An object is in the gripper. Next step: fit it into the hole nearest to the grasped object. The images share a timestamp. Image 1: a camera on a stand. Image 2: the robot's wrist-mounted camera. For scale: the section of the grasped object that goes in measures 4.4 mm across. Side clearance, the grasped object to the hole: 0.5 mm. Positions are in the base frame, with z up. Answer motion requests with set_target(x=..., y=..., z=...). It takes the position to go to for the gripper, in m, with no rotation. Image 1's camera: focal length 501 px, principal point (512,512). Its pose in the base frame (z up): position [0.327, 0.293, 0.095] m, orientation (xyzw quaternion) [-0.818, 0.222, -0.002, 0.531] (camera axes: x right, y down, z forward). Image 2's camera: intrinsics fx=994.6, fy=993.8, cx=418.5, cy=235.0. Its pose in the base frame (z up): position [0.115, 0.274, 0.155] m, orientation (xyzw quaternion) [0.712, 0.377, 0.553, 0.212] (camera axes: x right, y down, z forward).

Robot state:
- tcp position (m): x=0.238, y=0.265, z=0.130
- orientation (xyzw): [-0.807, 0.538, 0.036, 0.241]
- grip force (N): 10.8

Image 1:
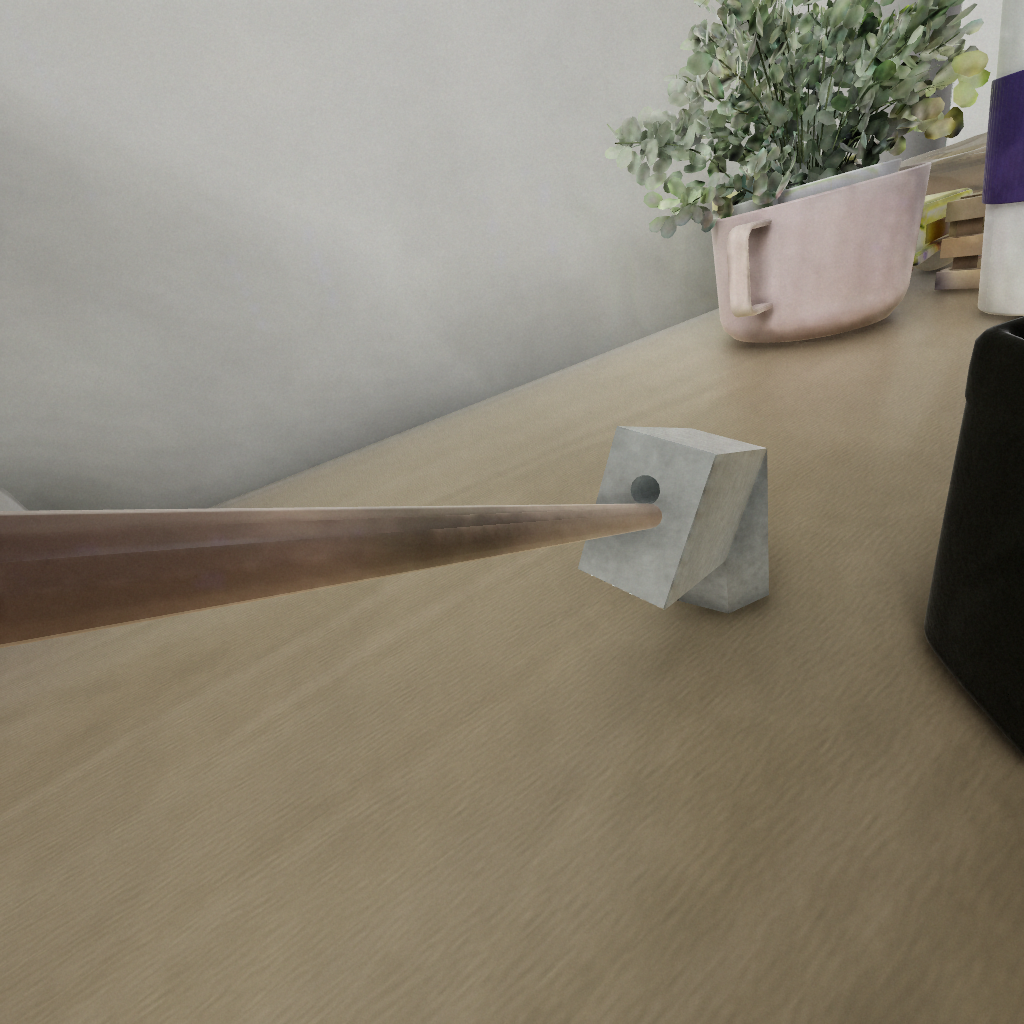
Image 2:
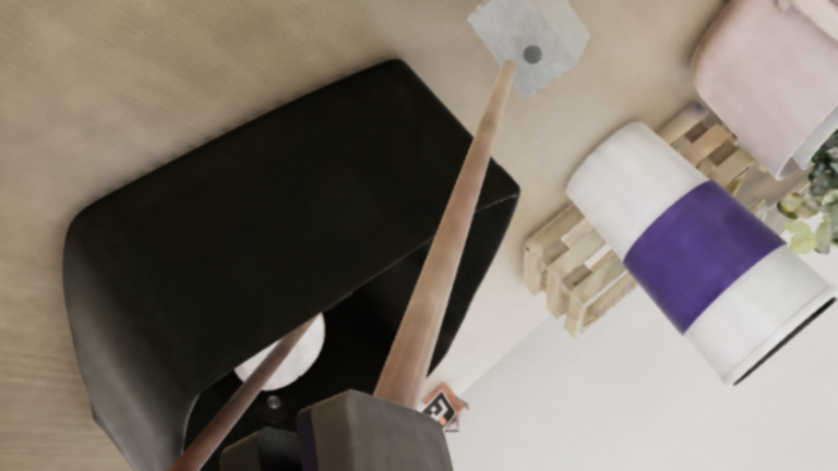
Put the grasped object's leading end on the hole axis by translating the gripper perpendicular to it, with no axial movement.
set_target(x=0.236, y=0.269, z=0.133)
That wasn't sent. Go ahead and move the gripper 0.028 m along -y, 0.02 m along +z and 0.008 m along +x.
set_target(x=0.246, y=0.237, z=0.150)
